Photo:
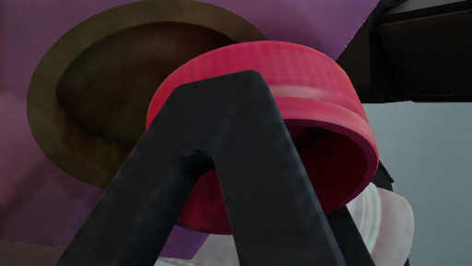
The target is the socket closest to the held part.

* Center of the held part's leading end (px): (249, 107)
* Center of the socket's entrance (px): (161, 110)
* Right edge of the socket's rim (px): (262, 83)
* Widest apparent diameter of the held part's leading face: 203 px
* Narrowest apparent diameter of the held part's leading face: 121 px
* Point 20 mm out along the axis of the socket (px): (176, 185)
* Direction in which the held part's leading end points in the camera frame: [-0.12, -0.82, 0.55]
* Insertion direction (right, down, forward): [-0.22, -0.69, 0.69]
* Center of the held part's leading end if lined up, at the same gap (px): (165, 131)
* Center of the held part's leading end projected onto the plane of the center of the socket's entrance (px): (242, 87)
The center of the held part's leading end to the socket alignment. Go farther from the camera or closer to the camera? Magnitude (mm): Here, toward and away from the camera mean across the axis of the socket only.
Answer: 0.5 mm farther
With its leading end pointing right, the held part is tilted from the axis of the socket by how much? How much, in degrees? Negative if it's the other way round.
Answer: 7
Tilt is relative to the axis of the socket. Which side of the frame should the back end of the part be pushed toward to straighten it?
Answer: Right
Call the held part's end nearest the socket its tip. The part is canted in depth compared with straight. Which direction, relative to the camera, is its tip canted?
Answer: Toward the camera
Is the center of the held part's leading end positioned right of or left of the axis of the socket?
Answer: Right
